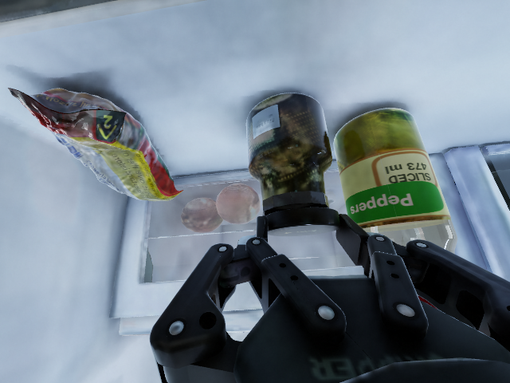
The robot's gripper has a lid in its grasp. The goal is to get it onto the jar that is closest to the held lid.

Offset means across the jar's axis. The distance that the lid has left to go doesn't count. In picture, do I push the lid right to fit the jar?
No
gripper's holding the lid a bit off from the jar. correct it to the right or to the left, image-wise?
to the left
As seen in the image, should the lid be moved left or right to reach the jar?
Left
